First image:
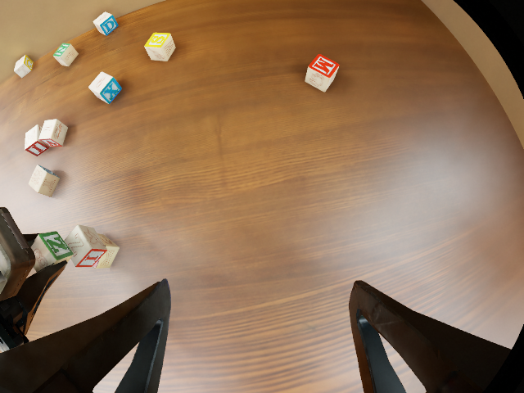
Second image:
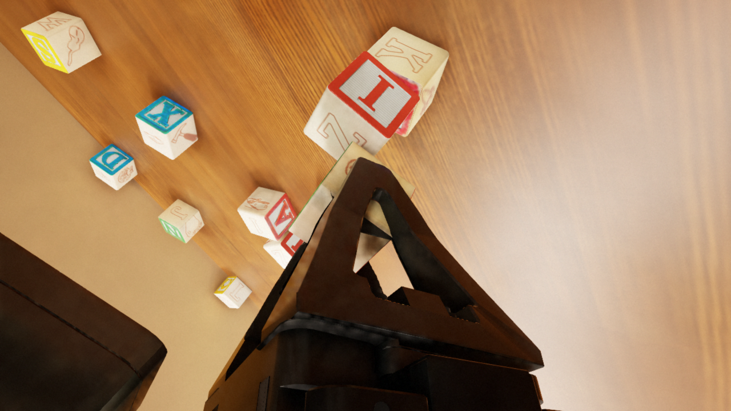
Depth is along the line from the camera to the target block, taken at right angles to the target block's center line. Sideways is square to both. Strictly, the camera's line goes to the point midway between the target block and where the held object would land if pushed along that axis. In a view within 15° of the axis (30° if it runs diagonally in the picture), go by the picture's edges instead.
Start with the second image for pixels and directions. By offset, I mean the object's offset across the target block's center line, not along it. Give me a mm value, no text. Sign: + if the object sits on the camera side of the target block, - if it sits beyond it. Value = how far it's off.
-8
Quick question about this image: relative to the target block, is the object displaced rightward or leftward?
It's displaced rightward.
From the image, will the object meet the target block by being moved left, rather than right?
Yes
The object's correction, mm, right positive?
-20 mm
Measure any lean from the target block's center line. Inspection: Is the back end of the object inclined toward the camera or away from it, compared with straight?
The back end is inclined 14° toward the camera.
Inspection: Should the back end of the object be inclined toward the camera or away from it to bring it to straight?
The back end should be inclined 14° away from the camera.
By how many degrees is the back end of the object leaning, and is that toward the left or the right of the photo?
3°, toward the right.
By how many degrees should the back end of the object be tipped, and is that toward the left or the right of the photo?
3°, toward the left.
